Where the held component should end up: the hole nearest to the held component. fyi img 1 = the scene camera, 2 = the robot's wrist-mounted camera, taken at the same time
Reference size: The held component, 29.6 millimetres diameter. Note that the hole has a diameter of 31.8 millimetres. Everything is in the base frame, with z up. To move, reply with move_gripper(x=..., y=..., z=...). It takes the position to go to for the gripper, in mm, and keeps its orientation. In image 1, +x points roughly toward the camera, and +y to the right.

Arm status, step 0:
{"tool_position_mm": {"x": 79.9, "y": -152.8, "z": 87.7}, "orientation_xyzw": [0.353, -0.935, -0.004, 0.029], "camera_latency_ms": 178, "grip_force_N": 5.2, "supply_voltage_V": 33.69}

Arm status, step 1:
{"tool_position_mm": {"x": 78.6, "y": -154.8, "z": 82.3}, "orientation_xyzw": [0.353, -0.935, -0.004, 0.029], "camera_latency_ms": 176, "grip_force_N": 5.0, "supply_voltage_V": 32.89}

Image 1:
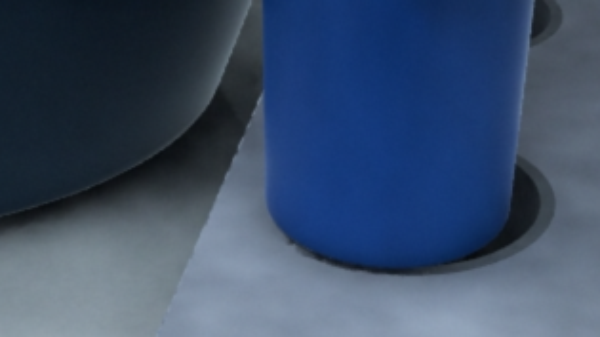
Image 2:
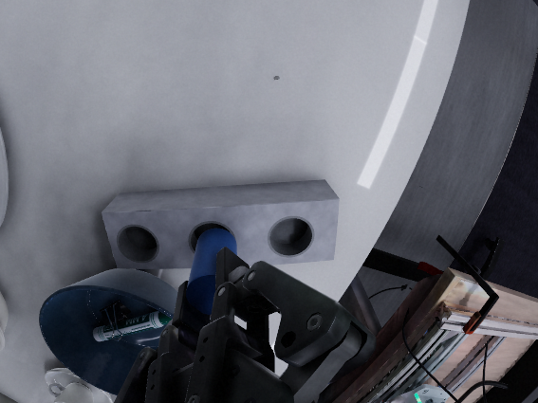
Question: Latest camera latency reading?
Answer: 176 ms
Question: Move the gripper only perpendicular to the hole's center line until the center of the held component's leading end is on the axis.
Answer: move_gripper(x=75.1, y=-152.2, z=82.3)
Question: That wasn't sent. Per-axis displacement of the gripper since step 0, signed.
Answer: {"x": -1.3, "y": -2.0, "z": -5.4}
